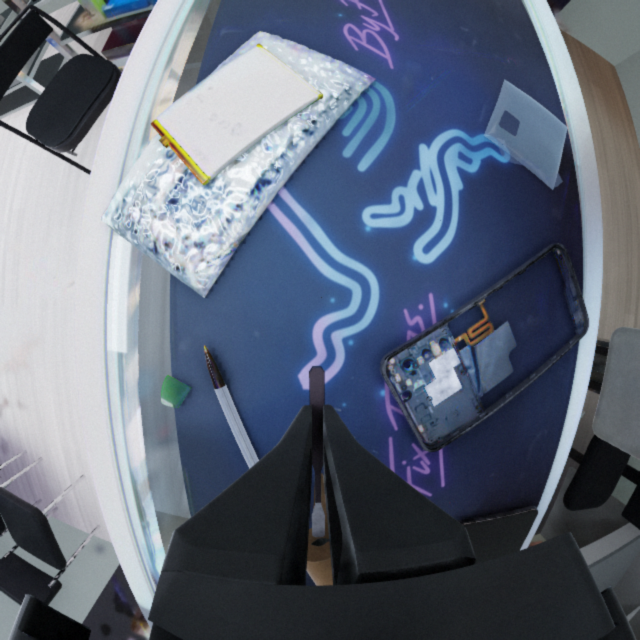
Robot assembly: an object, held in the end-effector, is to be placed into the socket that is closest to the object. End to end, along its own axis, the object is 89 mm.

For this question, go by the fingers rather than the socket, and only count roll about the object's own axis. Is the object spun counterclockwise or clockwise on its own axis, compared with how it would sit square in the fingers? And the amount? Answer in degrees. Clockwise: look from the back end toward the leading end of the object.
Hard to tell from this view: probably between 8° clockwise and 20° counterclockwise. I'd look again from closer, or from another side.
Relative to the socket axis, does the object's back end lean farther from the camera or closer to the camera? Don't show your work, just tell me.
closer
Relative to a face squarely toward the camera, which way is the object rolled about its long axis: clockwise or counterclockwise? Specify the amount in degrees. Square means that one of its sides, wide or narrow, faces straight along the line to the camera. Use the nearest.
Hard to tell from this view: probably between 15° clockwise and 14° counterclockwise. A closer look or another angle would help.
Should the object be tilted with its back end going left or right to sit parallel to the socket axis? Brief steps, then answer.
Leading end at (318, 537)
50 mm back along its center line: (317, 458)
If it were straight, that would be at (279, 458)
The difference has a component of 33.7 px right
At about 2.43 px/mm, that's 33.7 / 2.43 = 13.9 mm
Its back end leans asin(13.9 / 50) = 16° that way, so its leading end points left
Final answer: left
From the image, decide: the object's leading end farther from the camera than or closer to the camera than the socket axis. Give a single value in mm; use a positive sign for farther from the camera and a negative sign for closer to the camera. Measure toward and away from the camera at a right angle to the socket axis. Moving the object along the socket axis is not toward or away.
2.1
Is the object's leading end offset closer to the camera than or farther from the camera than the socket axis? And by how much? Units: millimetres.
2.1 mm farther
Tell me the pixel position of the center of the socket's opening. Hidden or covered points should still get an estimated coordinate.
(320, 542)
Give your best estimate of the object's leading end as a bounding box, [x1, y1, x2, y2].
[312, 536, 324, 537]
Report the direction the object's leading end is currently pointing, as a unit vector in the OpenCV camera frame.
[0.00, 0.98, 0.17]
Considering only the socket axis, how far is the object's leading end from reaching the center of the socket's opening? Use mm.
1.8 mm
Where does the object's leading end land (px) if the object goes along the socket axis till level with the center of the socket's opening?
(319, 539)
